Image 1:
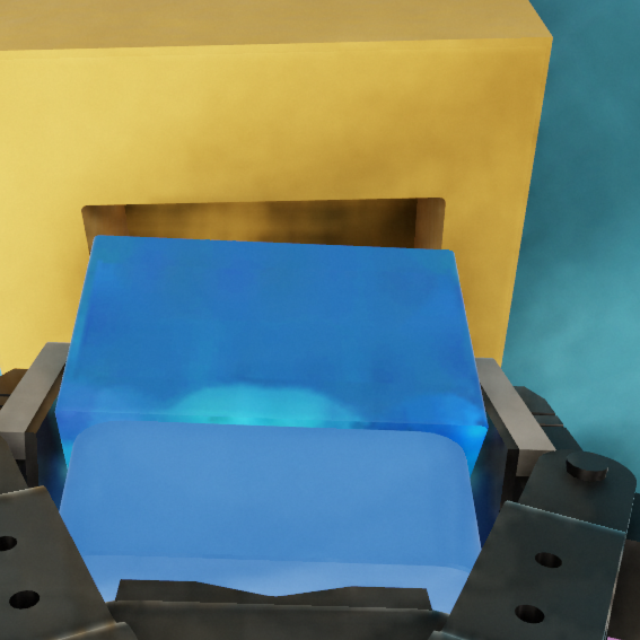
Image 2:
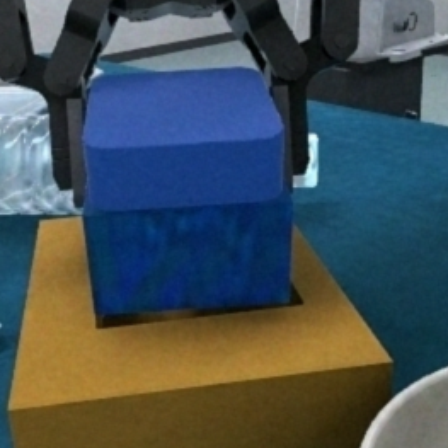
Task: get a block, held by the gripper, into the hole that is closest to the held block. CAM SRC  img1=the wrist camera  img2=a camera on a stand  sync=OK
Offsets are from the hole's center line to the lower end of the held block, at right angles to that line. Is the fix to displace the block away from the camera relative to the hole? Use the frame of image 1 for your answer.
Yes
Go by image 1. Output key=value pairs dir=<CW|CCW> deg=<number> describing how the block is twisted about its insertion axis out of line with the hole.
dir=CW deg=4.6
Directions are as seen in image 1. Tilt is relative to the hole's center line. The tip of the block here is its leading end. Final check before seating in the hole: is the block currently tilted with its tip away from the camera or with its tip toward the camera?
It is tilted with its tip 9.5° toward the camera.
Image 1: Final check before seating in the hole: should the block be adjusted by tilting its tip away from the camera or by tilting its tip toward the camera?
It should be adjusted by tilting its tip 9.5° away from the camera.
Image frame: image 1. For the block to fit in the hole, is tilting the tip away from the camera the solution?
Yes
